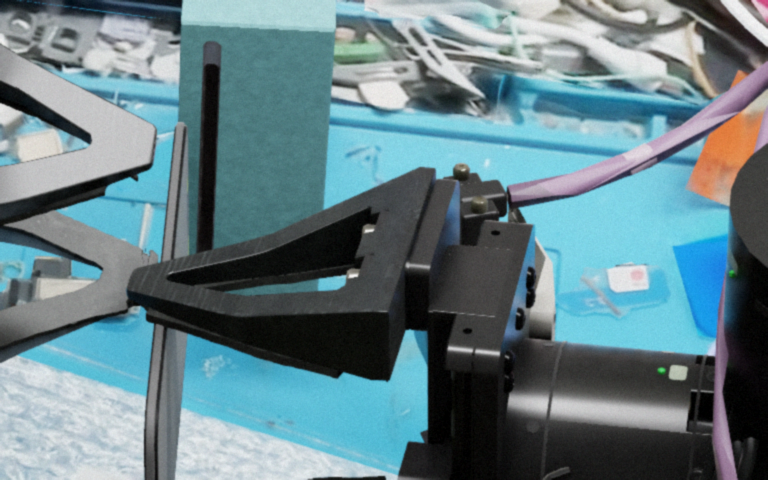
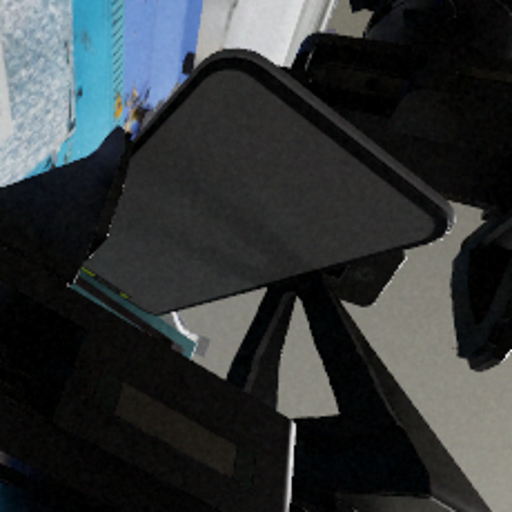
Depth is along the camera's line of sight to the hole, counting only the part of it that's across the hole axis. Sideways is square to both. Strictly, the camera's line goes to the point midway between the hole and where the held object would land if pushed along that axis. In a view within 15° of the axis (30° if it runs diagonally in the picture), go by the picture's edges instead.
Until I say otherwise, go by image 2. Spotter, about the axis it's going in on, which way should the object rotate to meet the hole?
Clockwise

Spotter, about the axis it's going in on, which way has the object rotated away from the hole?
Counterclockwise

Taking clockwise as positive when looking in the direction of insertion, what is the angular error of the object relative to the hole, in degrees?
-2.0°

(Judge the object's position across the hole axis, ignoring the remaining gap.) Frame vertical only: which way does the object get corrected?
Toward the bottom

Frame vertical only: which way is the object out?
Toward the top

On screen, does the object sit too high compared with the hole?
Yes

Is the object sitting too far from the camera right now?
No

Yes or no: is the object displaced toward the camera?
Yes
